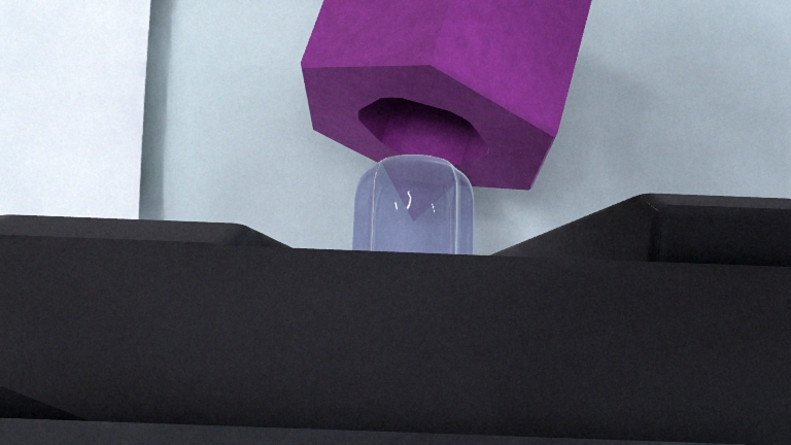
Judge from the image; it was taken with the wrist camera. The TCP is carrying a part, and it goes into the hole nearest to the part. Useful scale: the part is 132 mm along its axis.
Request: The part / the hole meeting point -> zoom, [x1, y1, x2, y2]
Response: [310, 80, 520, 290]
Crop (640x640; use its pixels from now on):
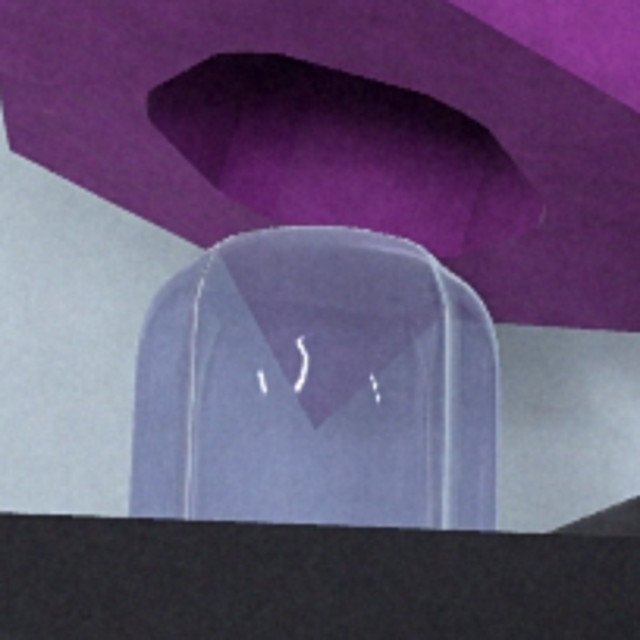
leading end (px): (320, 259)
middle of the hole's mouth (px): (343, 160)
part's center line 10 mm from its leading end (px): (315, 439)
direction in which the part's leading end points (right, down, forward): [0.03, -0.94, 0.34]
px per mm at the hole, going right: 19.8
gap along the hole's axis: 0.003 m
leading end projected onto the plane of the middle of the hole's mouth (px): (335, 209)
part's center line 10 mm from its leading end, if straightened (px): (265, 433)
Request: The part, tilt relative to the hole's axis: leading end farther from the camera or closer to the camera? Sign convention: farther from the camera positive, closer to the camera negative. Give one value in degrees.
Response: 3
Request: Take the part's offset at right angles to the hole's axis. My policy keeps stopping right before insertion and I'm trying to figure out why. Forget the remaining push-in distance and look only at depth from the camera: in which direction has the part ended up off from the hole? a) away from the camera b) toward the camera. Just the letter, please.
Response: a
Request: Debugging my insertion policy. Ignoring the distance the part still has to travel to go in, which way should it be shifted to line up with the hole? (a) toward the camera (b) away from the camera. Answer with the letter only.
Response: a
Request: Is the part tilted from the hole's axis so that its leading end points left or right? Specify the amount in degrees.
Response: 14° left
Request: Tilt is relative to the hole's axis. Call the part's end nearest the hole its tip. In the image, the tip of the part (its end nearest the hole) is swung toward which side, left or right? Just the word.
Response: left
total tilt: 15°
